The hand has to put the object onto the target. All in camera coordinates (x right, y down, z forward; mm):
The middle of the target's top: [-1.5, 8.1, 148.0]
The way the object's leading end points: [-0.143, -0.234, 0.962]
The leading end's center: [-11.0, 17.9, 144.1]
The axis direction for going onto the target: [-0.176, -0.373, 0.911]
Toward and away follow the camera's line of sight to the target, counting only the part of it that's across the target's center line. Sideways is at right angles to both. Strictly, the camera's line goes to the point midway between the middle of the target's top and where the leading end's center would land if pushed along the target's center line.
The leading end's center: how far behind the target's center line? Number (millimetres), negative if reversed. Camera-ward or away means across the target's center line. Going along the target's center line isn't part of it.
4.8
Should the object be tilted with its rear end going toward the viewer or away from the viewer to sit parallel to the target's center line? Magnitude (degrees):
away, 9°
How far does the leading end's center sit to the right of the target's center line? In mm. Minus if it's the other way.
-12.2
